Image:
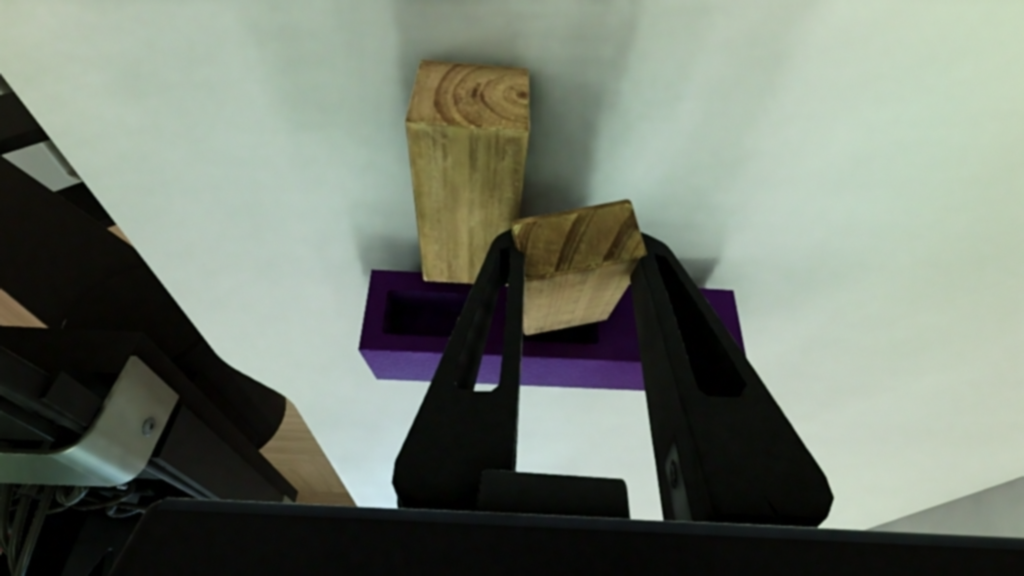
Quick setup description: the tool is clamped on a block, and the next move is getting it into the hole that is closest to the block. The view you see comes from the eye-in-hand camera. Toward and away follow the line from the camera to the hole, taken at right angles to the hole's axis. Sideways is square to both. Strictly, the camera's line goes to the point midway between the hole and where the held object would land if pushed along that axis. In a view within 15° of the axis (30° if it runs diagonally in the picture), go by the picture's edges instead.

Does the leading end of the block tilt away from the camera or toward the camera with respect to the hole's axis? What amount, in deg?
Away, 10°
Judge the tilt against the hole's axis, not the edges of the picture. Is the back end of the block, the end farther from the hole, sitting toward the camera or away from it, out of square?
Toward the camera
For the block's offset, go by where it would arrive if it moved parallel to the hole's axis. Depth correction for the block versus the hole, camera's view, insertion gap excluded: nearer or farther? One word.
nearer
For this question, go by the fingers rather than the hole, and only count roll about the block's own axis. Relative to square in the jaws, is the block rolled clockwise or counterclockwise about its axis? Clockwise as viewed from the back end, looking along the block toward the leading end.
Counterclockwise
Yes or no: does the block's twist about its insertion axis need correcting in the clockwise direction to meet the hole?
Yes
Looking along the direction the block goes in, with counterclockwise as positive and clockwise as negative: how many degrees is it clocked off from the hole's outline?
12°
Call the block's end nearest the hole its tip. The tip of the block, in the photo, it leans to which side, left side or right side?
right
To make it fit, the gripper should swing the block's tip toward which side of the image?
Left
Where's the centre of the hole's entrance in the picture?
(555, 320)
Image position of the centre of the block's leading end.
(561, 306)
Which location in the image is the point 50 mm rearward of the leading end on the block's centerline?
(575, 253)
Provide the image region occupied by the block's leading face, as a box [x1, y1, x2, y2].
[515, 277, 608, 336]
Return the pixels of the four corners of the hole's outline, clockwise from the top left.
(513, 296), (596, 301), (599, 344), (512, 340)
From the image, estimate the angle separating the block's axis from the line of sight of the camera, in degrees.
16°
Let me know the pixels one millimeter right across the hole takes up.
2.8
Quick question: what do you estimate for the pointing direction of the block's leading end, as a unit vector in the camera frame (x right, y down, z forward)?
[0.02, 0.31, 0.95]
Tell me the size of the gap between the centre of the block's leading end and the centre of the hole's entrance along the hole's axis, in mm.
5 mm
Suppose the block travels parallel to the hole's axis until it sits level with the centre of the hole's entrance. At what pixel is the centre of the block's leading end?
(558, 312)
